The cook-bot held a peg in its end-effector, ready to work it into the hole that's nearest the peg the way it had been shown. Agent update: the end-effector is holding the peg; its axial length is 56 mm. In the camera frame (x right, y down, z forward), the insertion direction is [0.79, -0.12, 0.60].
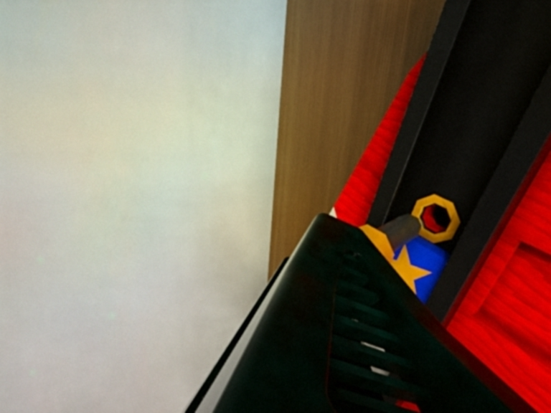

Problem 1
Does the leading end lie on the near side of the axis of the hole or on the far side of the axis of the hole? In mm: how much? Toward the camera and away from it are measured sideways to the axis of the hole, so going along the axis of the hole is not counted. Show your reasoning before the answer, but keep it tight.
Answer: Leading end at (411,223), hole at (433,218)
Gap along the axis ≈ 9.5 mm
Pushed straight in, it lands at (424,220)
Its miss has a component of 9.3 px to the far side
Scale that way ≈ 2.41 px/mm
Offset = 9.3 / 2.41 = 3.9 mm
Answer: 3.9 mm to the far side
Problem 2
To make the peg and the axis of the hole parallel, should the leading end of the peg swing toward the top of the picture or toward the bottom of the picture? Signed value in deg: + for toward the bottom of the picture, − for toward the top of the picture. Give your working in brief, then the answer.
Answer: Leading end at (411,223)
20 mm back along its center line: (385,240)
If it were straight, that would be at (380,233)
The difference has a component of 8.0 px toward the bottom of the picture
At about 2.95 px/mm, that's 8.0 / 2.95 = 2.7 mm
Its tail end leans asin(2.7 / 20) = 8° that way, so its leading end points toward the top of the picture
Answer: 8
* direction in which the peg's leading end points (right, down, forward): [0.73, -0.24, 0.64]
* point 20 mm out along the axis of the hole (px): (406,227)
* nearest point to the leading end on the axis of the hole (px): (421,222)
